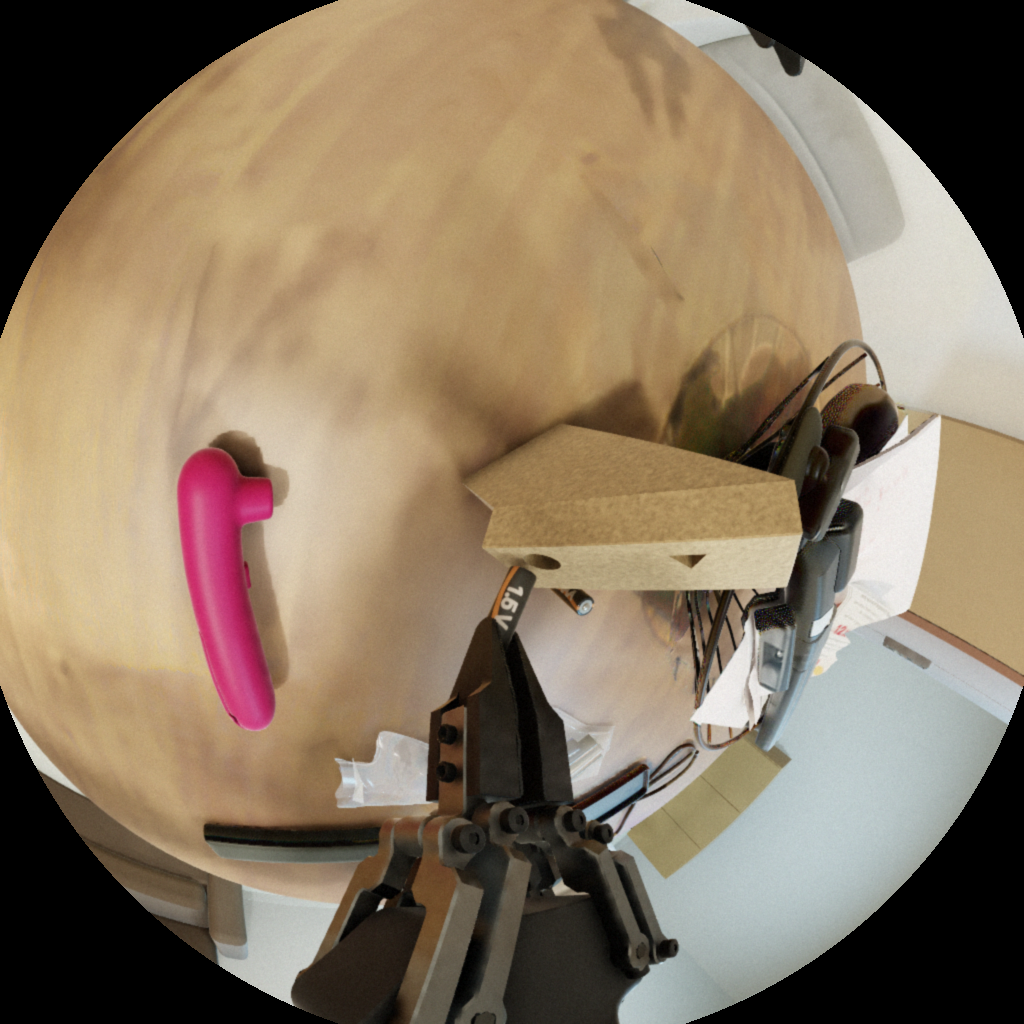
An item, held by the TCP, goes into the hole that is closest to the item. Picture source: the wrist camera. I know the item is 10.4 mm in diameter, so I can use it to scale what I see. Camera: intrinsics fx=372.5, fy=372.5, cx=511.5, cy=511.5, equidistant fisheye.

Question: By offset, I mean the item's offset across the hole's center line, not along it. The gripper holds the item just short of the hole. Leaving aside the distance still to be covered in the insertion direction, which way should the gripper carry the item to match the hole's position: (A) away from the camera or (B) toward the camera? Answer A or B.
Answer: B
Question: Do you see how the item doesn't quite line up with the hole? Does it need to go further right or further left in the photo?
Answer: It needs to go further right.
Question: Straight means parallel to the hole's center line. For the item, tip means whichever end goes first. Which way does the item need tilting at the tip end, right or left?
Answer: Left
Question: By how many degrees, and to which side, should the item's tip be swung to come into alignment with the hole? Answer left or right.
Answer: 9 degrees, left
